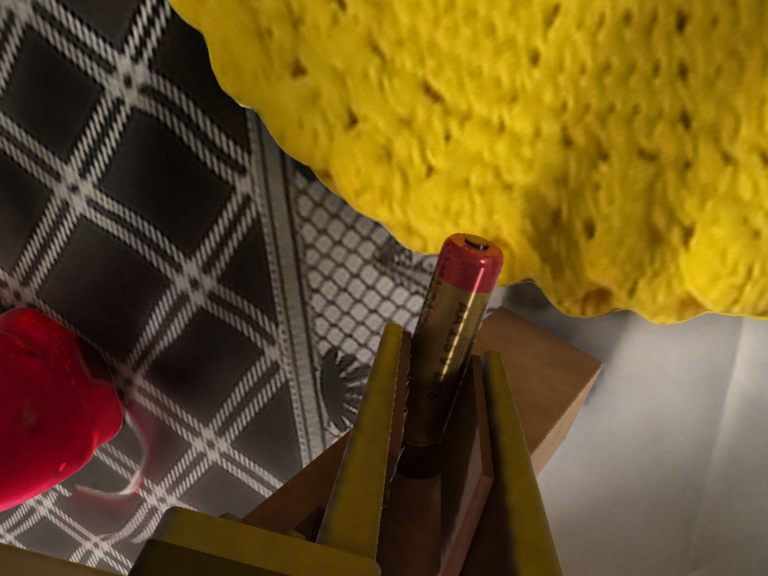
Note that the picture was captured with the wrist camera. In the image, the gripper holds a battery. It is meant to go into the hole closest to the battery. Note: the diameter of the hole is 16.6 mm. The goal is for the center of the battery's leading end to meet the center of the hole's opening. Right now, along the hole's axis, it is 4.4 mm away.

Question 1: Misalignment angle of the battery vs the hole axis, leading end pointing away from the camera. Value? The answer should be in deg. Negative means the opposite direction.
-9
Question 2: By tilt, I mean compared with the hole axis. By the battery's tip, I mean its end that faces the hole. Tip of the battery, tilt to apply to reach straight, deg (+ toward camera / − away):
-9°
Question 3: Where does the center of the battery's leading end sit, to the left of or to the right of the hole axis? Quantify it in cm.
Left, 0.2 cm
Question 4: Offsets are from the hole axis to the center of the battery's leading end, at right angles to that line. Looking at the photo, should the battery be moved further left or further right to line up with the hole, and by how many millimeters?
Further right, 2 mm
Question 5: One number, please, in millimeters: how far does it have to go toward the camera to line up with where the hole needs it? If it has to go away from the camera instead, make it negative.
+3 mm
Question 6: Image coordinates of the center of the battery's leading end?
(412, 429)
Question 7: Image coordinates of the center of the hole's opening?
(412, 452)
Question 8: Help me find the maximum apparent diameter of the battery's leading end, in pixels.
58 px
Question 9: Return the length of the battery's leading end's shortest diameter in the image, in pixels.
32 px
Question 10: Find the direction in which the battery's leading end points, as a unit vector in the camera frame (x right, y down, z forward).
[-0.26, 0.88, 0.40]
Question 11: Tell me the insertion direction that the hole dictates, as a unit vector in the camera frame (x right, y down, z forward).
[-0.23, 0.81, 0.53]
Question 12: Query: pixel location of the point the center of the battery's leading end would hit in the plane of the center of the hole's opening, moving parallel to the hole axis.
(408, 442)
